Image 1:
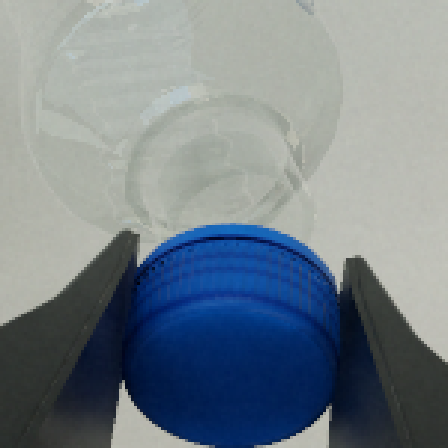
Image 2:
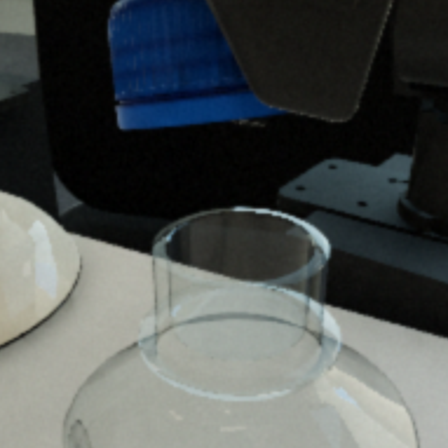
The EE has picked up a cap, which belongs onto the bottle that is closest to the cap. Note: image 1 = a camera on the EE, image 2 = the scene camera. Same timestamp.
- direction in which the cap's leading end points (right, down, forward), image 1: [0.06, -0.52, 0.85]
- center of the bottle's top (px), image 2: [239, 243]
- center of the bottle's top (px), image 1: [239, 230]
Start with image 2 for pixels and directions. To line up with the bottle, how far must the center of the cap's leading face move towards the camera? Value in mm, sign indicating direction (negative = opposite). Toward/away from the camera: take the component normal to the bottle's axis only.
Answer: 5.3
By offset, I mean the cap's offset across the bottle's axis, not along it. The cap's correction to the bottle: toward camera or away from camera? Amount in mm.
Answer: Toward camera, 5.3 mm.
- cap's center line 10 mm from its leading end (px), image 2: [223, 42]
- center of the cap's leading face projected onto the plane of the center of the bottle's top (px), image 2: [228, 227]
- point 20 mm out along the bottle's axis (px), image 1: [273, 309]
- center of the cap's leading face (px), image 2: [229, 115]
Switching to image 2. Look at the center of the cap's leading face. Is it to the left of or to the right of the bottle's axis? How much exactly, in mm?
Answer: left, 1.7 mm
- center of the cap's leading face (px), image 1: [234, 305]
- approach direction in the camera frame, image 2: [0.05, 0.84, 0.55]
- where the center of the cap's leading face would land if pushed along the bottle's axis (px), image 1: [206, 234]
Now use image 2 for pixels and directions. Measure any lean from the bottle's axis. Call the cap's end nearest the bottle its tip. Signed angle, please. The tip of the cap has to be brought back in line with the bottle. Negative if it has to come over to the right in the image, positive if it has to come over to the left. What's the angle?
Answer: 5°
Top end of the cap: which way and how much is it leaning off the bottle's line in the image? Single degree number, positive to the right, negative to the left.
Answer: -5°
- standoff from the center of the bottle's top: 18.0 mm
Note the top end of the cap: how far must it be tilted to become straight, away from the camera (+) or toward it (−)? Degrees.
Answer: -16°
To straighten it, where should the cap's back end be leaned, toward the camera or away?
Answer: It should be leaned toward the camera.
